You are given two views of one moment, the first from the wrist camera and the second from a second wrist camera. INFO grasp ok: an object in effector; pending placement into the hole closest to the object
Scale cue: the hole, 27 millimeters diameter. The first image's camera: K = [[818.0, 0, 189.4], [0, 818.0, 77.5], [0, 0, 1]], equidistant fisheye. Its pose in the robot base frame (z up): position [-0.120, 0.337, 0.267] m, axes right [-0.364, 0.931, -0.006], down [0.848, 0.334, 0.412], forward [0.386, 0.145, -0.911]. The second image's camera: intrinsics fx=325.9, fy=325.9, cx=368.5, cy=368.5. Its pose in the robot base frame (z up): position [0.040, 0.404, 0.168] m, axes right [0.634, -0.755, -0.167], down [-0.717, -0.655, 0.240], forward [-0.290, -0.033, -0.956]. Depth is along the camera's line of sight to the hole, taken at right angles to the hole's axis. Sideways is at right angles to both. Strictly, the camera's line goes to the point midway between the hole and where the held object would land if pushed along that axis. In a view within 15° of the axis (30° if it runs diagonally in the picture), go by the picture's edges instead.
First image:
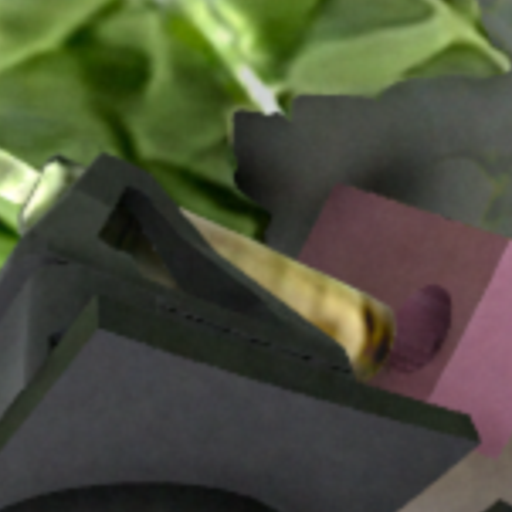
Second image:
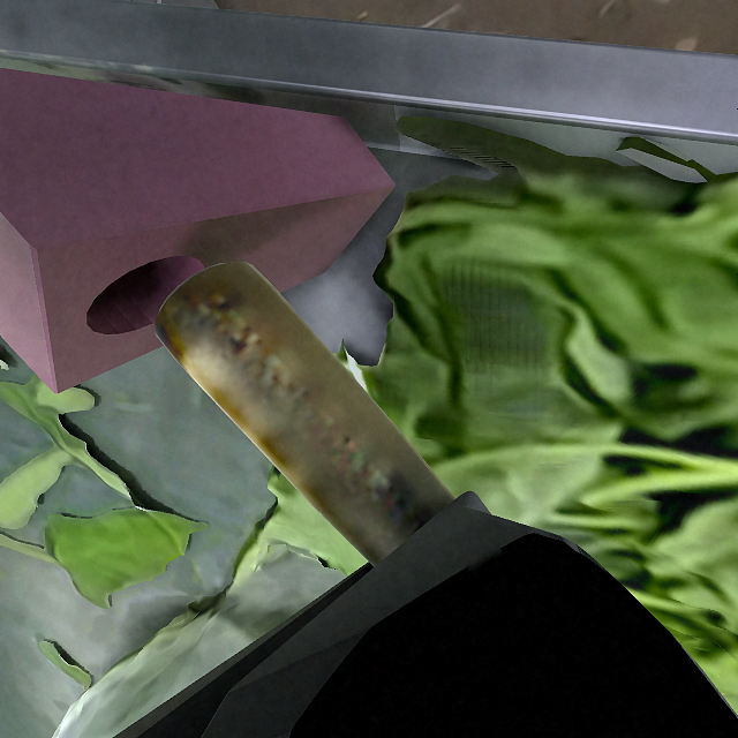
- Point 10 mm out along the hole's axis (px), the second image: (181, 330)
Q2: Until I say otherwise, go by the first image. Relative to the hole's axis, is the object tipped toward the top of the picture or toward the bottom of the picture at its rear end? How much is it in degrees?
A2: 1 degree down
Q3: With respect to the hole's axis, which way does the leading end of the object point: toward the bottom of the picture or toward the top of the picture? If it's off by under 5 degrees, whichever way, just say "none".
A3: none
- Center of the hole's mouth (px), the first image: (418, 329)
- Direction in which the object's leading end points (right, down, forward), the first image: [0.87, 0.46, 0.19]
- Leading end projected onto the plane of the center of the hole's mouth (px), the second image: (175, 264)
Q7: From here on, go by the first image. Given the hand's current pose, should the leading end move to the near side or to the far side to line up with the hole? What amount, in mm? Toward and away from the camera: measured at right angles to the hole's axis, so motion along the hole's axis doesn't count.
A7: 5 mm to the near side
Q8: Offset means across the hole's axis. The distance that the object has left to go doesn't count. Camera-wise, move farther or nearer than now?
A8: Nearer
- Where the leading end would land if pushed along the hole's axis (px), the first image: (394, 357)
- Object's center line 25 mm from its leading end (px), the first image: (298, 315)
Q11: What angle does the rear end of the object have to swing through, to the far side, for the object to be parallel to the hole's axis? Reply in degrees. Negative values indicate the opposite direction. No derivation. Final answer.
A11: -1
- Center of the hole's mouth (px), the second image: (152, 296)
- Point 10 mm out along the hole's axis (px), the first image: (391, 316)
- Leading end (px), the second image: (201, 294)
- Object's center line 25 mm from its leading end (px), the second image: (279, 380)
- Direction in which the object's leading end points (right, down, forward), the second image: [-0.65, -0.75, -0.09]
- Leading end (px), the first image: (372, 347)
